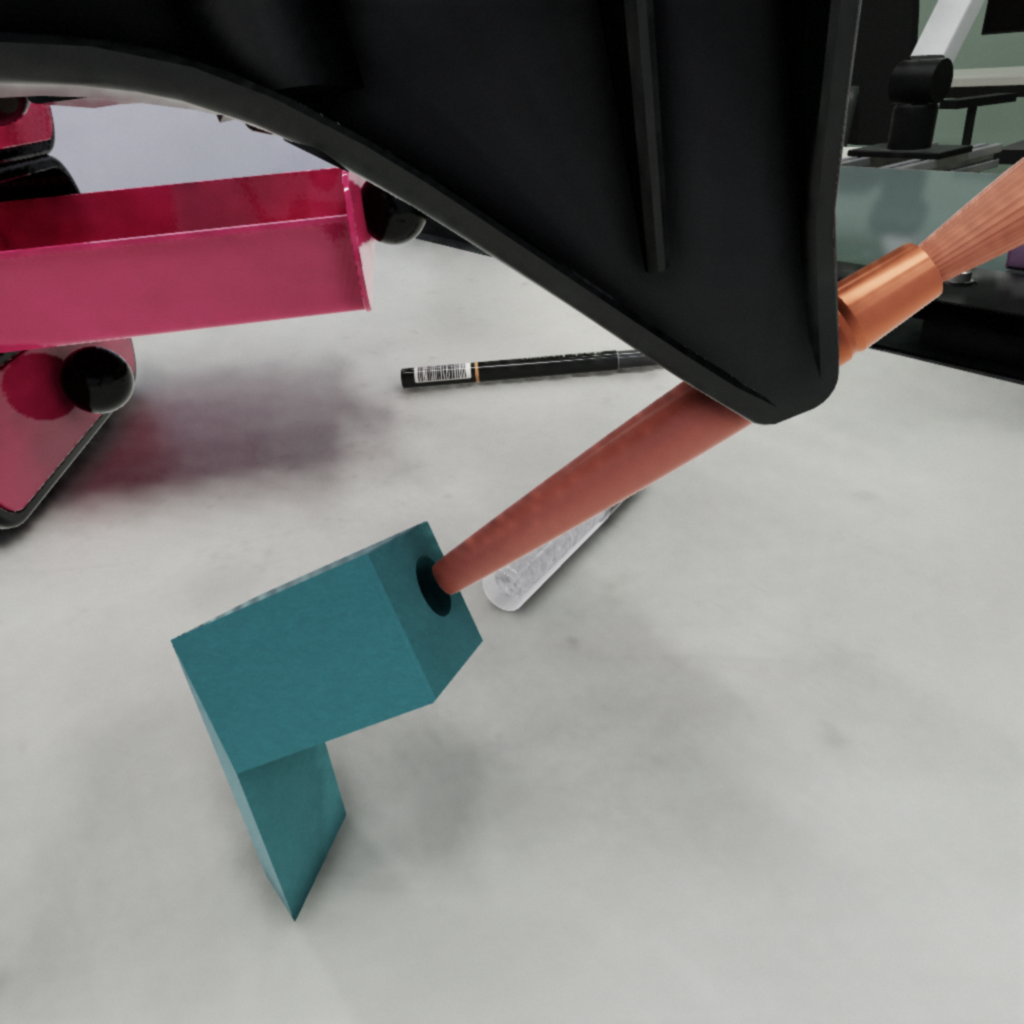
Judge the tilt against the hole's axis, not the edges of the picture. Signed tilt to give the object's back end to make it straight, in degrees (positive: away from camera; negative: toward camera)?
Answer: -5°

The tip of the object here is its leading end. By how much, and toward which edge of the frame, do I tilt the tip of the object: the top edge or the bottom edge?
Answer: 10° toward the top edge
